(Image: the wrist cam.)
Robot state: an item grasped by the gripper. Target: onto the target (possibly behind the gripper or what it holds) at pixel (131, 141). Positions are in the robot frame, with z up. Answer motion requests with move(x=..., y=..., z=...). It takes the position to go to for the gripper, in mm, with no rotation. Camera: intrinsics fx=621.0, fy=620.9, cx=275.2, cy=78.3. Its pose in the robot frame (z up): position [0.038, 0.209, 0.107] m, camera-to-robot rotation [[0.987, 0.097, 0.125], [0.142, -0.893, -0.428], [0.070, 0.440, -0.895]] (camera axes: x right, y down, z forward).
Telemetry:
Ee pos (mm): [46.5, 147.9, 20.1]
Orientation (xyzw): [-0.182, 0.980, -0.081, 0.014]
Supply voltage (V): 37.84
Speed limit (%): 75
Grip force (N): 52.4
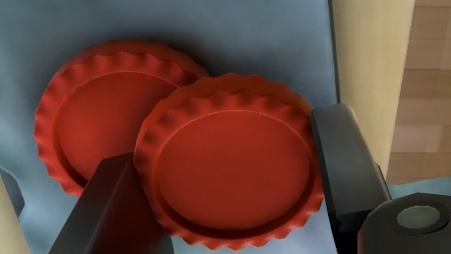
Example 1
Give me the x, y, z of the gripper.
[46.5, 147.9, 20.1]
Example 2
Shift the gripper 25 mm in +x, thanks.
move(x=71.5, y=147.9, z=20.1)
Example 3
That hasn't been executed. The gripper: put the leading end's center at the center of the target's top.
move(x=29.6, y=147.5, z=17.8)
